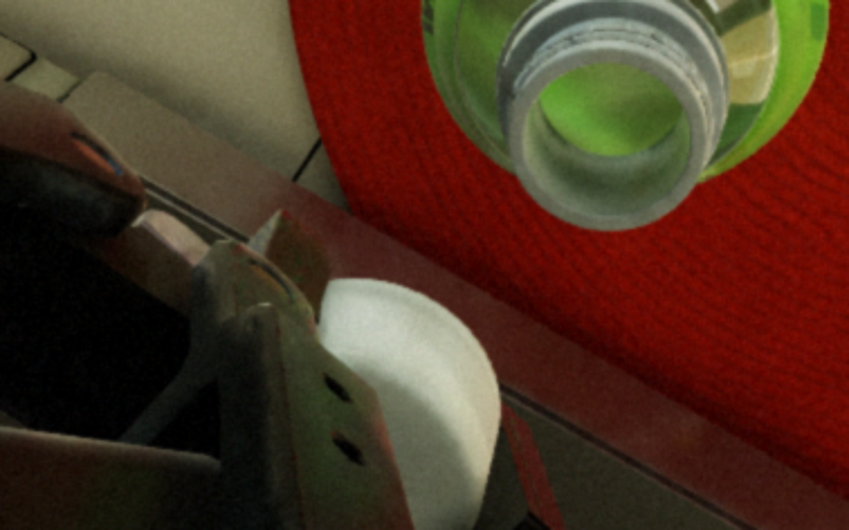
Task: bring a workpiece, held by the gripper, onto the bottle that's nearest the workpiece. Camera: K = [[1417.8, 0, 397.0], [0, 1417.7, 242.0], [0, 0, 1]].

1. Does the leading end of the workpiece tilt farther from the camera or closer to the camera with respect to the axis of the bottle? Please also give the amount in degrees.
1° farther
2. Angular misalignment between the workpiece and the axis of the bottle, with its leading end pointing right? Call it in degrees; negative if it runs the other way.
0
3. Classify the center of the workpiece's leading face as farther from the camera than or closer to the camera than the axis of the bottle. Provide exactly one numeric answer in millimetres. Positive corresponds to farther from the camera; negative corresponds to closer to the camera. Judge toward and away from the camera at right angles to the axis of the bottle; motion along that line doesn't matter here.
21.4
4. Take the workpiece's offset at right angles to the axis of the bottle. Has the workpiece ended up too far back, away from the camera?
Yes
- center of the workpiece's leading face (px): (368, 393)
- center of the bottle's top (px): (605, 142)
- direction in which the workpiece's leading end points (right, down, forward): [0.17, -0.42, 0.89]
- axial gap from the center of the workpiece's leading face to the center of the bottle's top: 37.2 mm
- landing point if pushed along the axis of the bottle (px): (422, 248)
